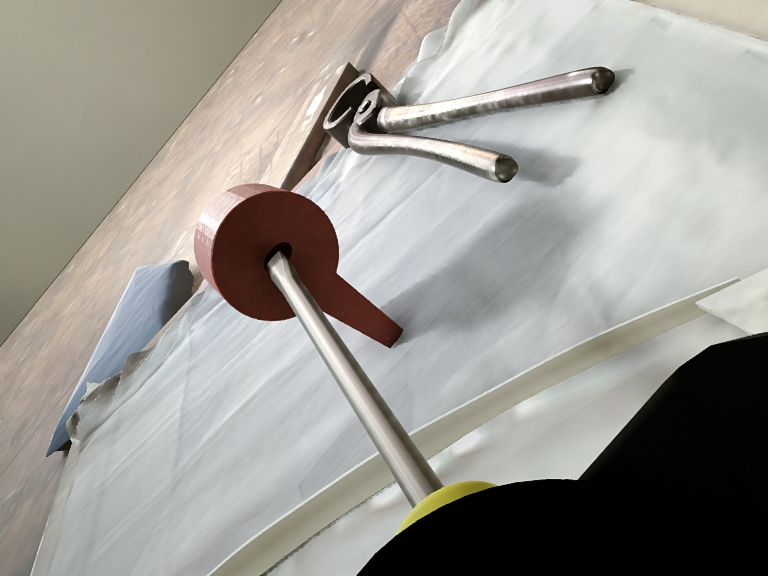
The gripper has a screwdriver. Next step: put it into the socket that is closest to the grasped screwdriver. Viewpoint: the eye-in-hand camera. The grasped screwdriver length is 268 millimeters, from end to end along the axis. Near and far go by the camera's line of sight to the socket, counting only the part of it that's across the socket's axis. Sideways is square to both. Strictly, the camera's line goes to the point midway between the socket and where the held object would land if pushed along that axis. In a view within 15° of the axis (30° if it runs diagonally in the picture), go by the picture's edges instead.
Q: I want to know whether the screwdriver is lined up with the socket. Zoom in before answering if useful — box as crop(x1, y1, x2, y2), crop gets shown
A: crop(220, 210, 320, 310)
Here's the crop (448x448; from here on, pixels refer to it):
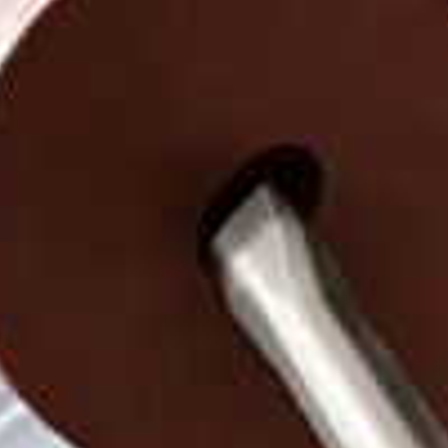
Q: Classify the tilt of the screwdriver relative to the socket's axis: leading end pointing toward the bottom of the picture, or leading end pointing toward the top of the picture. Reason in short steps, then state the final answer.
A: Leading end at [239, 217]
30 mm back along its center line: [324, 347]
If it were straight, that would be at [355, 288]
The difference has a component of 66.8 px toward the bottom of the picture
At about 13.46 px/mm, that's 66.8 / 13.46 = 5.0 mm
Its rear end leans asin(5.0 / 30) = 10° that way, so its leading end points toward the top of the picture
=> up
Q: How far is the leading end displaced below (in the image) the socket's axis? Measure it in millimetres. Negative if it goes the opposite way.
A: 1.2
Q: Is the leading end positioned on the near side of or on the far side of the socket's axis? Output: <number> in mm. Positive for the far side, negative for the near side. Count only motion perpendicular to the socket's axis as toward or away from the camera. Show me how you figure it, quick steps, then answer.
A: Leading end at [239, 217], socket at [260, 213]
Gap along the axis ≈ 1.7 mm
Pushed straight in, it lands at [233, 213]
Its miss has a component of 22.4 px to the near side
Scale that way ≈ 11.42 px/mm
Offset = 22.4 / 11.42 = 2.0 mm
=> -2.0
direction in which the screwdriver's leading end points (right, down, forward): [-0.35, -0.36, 0.86]
